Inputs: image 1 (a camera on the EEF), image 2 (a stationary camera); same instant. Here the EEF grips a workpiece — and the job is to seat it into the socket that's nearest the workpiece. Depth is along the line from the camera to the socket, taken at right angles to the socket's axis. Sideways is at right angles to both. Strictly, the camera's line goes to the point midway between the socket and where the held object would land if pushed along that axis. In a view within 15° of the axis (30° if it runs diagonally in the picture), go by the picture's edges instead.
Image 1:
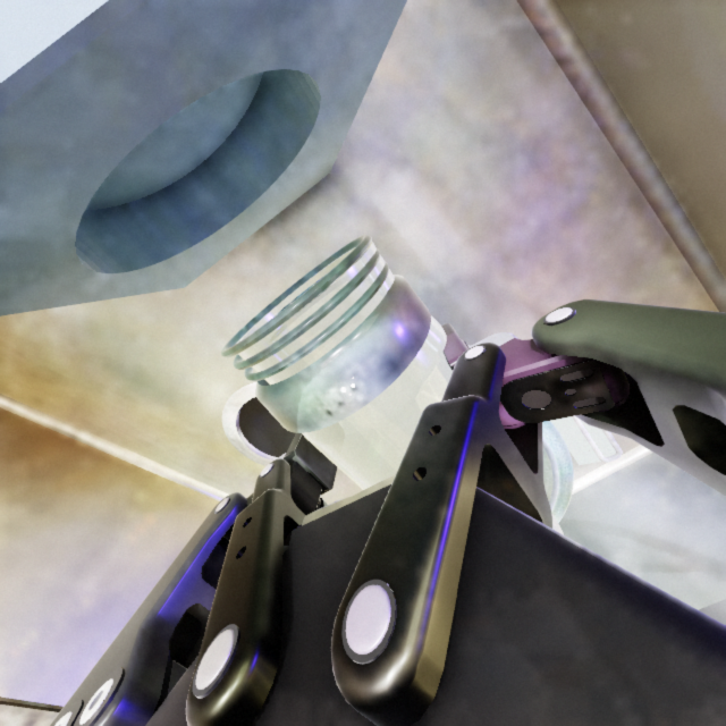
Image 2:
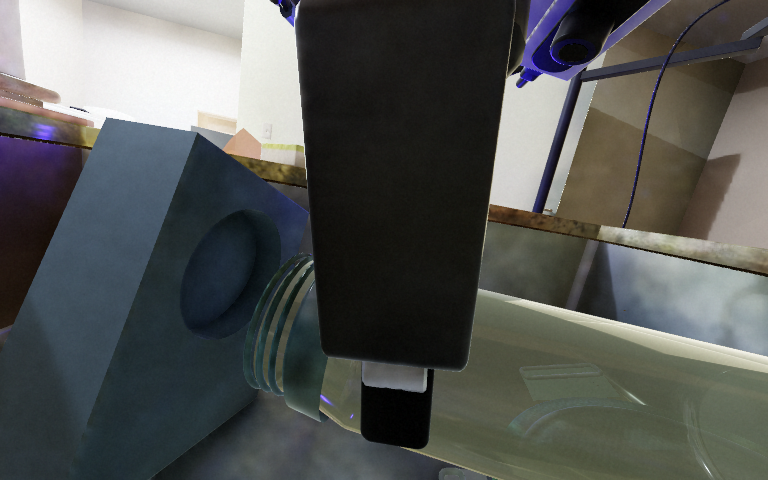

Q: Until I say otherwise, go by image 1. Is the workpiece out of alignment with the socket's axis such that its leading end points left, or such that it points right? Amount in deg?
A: 0°
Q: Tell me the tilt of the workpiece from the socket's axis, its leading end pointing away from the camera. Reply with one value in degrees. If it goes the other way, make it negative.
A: 0
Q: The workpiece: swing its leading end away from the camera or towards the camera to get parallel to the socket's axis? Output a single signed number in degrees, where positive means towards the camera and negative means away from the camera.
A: 0
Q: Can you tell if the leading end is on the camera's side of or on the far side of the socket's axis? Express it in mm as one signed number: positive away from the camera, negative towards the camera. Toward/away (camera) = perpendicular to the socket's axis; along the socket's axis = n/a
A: 14.0
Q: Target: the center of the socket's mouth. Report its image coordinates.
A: [215, 191]
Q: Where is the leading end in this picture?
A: [292, 290]
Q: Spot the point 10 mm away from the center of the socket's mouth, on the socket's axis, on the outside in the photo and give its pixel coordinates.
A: [245, 227]
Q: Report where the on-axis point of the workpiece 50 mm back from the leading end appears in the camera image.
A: [374, 389]
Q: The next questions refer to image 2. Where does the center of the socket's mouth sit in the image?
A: [243, 272]
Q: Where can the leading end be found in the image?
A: [288, 314]
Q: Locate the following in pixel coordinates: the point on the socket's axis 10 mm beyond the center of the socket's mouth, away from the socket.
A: [260, 276]
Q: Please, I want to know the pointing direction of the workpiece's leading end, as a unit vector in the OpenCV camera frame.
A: [-0.97, -0.21, 0.13]
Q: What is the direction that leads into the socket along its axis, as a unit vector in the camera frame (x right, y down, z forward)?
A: [-0.97, -0.20, 0.13]
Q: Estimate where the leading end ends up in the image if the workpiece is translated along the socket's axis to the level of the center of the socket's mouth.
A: [233, 300]
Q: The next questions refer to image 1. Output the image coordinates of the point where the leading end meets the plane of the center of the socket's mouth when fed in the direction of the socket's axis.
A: [224, 206]
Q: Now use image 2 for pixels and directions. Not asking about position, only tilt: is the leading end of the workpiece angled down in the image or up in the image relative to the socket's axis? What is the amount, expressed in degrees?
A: 0°
